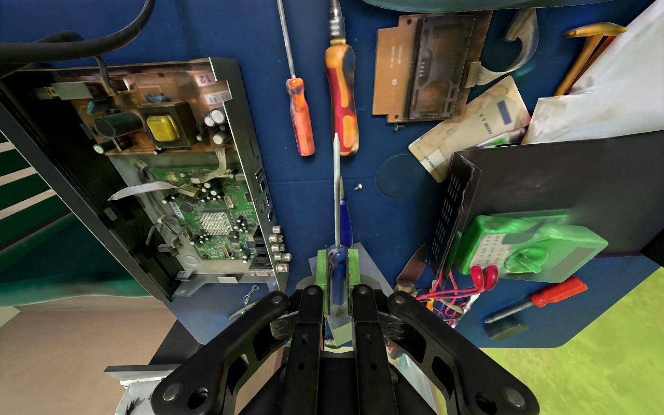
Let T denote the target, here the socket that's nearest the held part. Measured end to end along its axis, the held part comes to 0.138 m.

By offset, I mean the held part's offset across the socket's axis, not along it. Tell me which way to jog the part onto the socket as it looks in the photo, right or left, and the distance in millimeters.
Right, 2.2 millimeters

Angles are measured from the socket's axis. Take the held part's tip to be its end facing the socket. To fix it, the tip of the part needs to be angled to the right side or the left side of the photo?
It needs to be angled to the right side.

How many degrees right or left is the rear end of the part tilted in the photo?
5° right.

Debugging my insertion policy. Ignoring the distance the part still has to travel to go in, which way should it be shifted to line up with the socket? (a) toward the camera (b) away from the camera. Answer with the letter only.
b

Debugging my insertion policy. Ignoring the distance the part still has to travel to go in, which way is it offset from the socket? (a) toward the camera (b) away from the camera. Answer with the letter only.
a
